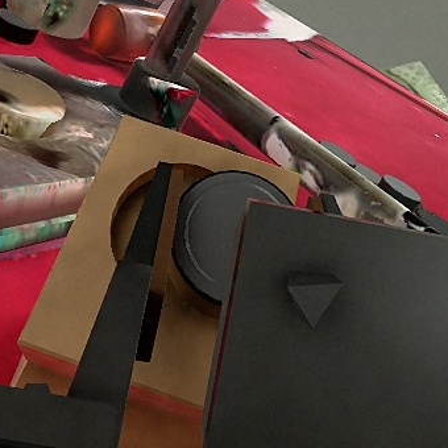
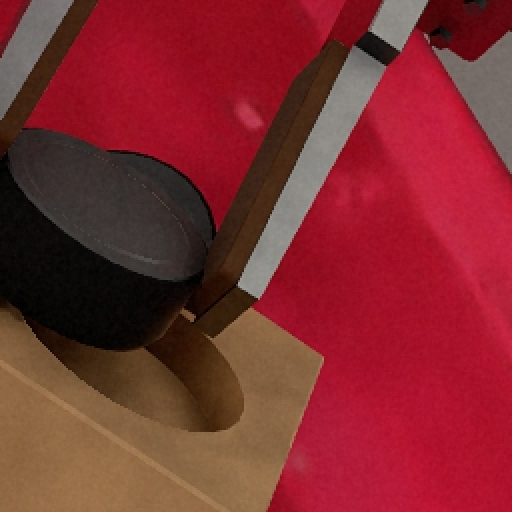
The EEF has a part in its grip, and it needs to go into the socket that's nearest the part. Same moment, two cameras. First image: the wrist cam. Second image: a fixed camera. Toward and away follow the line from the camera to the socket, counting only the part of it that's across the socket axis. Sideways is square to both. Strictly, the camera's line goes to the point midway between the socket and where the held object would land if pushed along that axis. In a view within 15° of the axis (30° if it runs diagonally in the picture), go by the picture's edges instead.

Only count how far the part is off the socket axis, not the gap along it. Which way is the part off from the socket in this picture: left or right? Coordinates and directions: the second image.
left

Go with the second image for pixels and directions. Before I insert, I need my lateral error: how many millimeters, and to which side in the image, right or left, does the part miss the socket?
14 mm, left

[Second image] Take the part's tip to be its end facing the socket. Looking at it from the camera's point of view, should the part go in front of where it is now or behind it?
front

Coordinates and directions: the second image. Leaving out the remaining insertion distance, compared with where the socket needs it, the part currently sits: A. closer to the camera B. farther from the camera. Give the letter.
B
